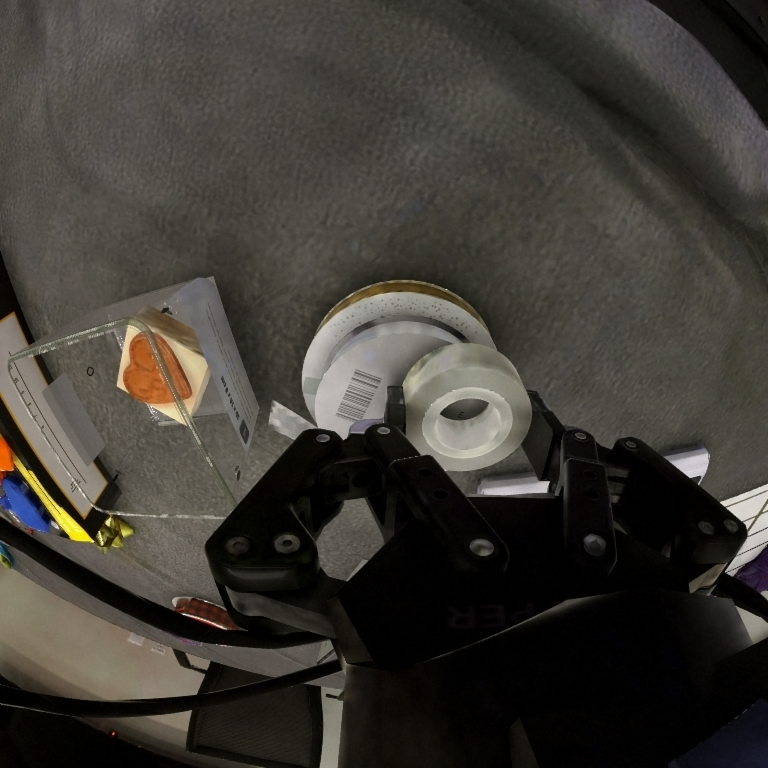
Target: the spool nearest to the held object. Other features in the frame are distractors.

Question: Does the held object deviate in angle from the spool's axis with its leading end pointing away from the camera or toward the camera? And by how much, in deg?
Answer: 0 degrees

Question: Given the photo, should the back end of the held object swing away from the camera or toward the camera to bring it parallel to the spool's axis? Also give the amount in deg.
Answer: 0 degrees
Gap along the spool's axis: 0.9 mm

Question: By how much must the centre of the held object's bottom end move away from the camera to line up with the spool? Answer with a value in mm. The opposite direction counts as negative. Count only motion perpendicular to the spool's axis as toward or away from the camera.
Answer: 7.6
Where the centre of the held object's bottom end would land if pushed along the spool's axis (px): (459, 395)
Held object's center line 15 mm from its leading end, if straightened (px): (464, 417)
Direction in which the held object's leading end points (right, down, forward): [0.03, -0.55, 0.84]
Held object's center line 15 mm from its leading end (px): (463, 418)
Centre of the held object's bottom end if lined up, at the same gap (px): (405, 418)
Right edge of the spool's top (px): (495, 404)
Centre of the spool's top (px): (405, 416)
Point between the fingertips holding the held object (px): (460, 405)
